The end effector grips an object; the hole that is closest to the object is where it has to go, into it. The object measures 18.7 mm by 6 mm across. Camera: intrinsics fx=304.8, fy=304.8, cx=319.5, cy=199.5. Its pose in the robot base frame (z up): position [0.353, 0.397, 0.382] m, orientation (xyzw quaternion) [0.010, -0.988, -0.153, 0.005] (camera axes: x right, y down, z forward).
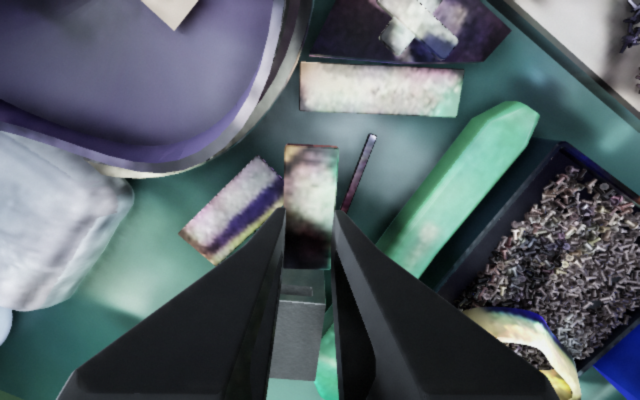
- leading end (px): [306, 266]
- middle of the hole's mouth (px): [289, 289]
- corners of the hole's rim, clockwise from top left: [267, 282], [312, 286], [312, 296], [264, 292]
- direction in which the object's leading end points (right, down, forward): [-0.05, 0.95, 0.30]
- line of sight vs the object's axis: 60°
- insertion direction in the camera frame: [-0.11, 0.95, 0.30]
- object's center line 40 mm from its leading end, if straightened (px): [318, 166]
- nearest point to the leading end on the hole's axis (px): [292, 258]
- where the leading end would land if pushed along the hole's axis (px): [303, 297]

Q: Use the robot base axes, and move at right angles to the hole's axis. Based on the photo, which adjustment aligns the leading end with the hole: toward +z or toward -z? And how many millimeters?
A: -z, 4.7 mm

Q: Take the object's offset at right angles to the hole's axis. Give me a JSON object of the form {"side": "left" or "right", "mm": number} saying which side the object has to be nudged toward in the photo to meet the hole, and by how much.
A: {"side": "left", "mm": 5.9}

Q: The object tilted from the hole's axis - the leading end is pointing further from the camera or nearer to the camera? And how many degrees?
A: 0°

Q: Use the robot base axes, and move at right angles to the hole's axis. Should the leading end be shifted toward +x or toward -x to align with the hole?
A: +x

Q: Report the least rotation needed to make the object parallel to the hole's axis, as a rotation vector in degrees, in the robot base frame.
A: [0, 0, -3]

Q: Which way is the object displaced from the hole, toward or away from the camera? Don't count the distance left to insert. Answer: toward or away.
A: toward

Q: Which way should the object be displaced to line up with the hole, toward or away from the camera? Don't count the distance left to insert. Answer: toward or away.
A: away

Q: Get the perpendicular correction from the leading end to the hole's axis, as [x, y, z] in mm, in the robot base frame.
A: [5.9, -0.5, -4.7]
